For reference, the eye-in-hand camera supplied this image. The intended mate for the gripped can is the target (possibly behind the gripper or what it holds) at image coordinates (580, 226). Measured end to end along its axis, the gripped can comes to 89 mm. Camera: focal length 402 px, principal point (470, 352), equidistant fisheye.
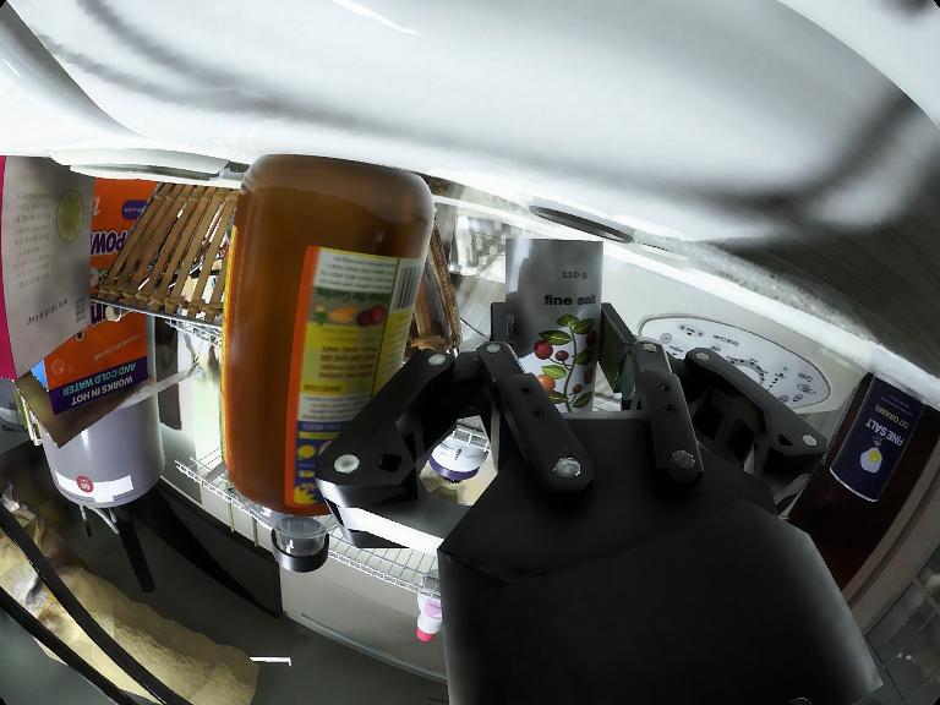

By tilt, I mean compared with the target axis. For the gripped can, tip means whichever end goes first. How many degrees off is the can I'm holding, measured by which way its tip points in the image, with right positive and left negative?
-16°

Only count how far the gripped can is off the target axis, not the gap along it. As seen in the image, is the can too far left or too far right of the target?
Too far left

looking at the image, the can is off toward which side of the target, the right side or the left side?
the left side
